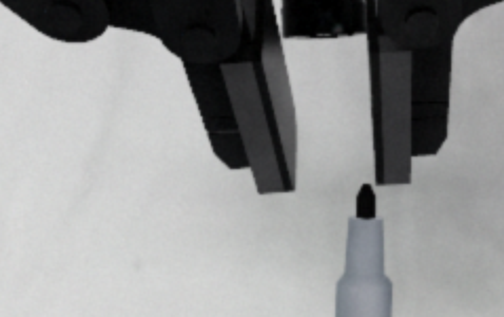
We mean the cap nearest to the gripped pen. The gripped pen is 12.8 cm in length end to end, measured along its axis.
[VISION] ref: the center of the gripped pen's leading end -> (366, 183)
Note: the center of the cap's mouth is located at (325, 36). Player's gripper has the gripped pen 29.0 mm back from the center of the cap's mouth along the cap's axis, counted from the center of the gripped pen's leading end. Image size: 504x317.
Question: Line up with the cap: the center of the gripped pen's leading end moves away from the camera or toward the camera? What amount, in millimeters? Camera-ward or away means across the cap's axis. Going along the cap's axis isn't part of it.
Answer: Hard to tell from this view: somewhere between 8 mm toward and 23 mm away. I'd look again from closer, or from another side.
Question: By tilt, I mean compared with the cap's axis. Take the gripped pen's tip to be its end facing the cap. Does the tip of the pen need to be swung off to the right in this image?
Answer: No.
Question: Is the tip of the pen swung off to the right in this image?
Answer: Yes.
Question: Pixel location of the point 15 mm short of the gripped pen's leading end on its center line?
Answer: (364, 259)
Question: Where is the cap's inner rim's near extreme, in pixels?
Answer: (324, 35)
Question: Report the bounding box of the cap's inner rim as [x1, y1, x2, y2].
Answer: [295, 34, 355, 38]
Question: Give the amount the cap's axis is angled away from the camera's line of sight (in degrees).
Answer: 87°
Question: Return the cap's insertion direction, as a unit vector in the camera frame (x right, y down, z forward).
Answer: [-0.07, -0.99, -0.08]
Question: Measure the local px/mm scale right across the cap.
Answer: 5.2
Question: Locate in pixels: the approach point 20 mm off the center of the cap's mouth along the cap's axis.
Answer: (332, 140)
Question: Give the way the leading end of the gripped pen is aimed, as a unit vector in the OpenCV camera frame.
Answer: [0.02, -1.00, -0.06]
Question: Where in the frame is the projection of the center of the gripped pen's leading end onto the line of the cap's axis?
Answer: (335, 185)
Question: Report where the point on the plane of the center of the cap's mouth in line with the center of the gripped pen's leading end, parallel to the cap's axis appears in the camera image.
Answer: (356, 34)
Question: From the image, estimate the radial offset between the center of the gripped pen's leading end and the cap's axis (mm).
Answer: 6 mm
